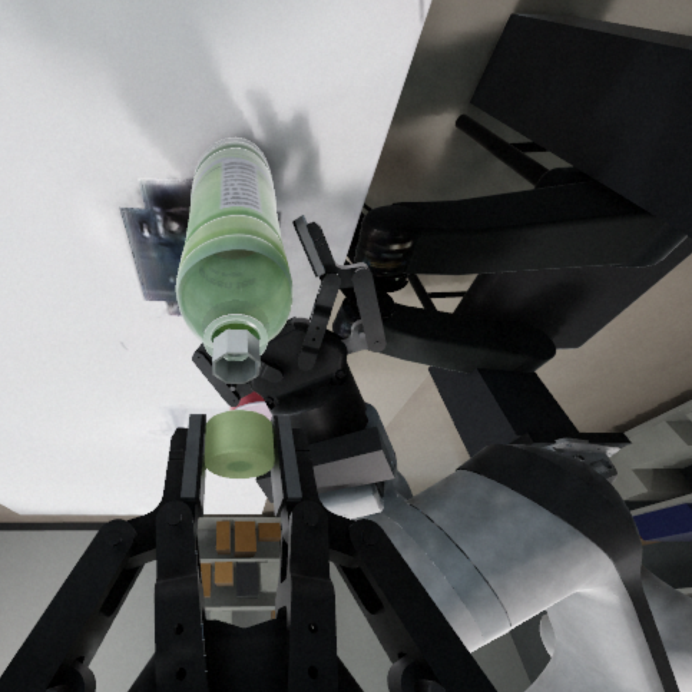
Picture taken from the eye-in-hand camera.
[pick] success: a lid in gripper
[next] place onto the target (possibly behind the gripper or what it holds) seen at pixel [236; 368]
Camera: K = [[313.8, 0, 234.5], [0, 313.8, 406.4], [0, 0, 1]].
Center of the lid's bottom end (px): [238, 428]
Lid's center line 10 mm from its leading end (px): [239, 448]
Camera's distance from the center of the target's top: 14.9 cm
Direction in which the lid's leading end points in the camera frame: [0.00, -0.82, 0.57]
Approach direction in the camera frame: [-0.01, -0.82, 0.57]
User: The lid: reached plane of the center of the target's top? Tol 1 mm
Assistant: No
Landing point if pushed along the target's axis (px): [237, 378]
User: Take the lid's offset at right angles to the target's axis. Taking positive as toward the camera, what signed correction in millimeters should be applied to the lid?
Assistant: +6.7 mm
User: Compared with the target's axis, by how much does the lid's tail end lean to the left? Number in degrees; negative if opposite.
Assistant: 0
